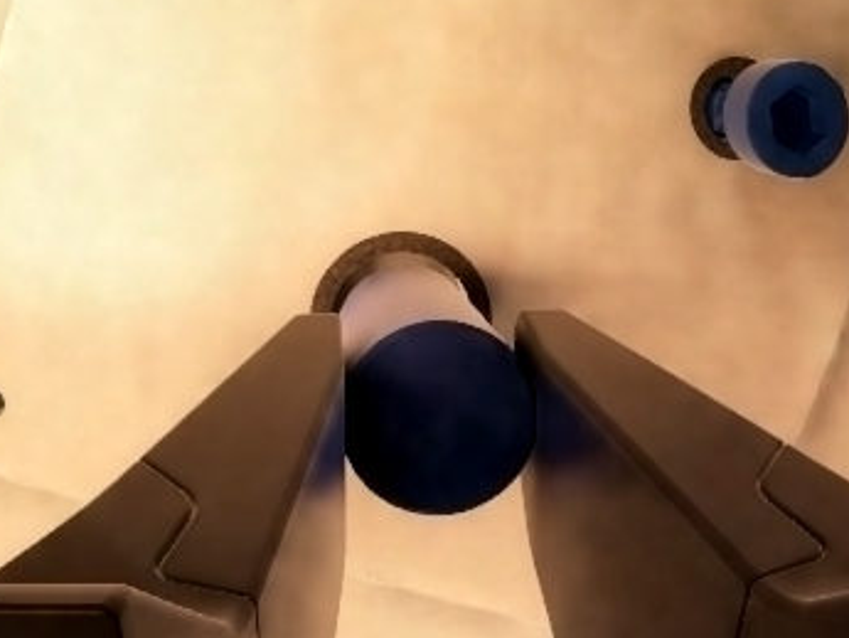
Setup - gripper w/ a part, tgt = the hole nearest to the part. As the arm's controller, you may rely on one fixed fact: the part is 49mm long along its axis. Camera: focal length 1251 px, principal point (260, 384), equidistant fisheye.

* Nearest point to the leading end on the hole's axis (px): (403, 328)
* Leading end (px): (405, 331)
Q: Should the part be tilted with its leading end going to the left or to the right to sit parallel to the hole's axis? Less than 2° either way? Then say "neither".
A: Left
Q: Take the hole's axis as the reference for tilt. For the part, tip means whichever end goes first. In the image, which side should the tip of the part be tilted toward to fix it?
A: Left
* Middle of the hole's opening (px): (401, 322)
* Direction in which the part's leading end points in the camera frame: [0.05, -0.18, 0.98]
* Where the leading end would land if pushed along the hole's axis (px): (402, 326)
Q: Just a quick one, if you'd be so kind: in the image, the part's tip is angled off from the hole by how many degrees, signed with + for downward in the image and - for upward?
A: +4°
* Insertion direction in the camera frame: [0.01, -0.26, 0.97]
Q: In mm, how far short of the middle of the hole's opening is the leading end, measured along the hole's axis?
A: Hard to tell when looking along the axis: probably 0 to 6 mm. A side view would settle it.
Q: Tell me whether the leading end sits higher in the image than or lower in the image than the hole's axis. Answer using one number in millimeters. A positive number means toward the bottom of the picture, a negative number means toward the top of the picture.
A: 0
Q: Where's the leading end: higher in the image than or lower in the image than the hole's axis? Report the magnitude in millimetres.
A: 0 mm
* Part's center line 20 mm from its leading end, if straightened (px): (425, 374)
